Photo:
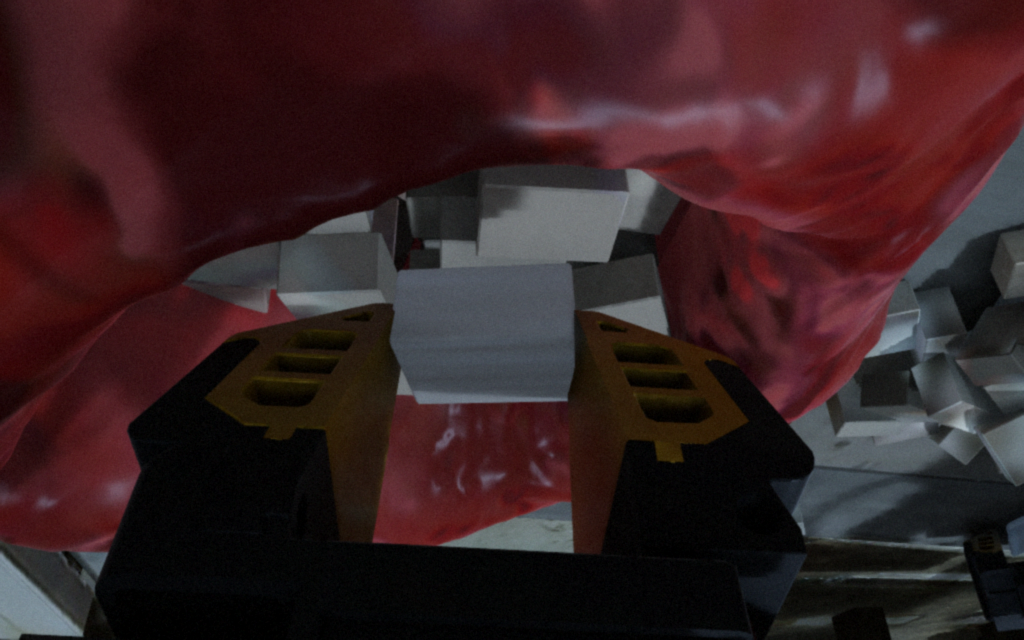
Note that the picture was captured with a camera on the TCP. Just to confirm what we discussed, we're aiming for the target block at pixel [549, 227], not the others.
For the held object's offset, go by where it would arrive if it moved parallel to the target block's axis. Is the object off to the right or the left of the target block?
It's off to the left.
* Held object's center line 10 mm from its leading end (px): [489, 342]
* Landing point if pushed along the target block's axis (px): [491, 194]
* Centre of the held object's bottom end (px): [492, 302]
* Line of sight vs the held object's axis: 56 deg
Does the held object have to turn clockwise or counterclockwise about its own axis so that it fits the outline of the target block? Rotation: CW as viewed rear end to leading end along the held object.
Clockwise
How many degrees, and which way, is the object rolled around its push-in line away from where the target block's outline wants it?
12° counterclockwise.
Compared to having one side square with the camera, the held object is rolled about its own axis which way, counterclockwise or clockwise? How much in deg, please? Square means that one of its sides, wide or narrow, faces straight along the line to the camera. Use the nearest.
Counterclockwise, 10 deg
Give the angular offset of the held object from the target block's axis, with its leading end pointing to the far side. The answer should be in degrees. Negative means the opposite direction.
-1
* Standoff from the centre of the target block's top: 32.0 mm
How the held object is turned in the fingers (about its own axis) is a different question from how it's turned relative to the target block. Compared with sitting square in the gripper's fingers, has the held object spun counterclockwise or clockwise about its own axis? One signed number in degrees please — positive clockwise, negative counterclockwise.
-9
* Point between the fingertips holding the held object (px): [487, 333]
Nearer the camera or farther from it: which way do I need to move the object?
Farther from it.
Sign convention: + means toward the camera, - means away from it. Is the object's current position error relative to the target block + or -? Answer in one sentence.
The error is +.
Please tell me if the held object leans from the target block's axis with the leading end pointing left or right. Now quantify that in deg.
Right, 3 deg
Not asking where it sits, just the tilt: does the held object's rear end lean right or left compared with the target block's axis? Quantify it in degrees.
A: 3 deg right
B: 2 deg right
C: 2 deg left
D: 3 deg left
D
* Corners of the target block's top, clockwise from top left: [482, 184], [631, 193], [608, 264], [474, 258]
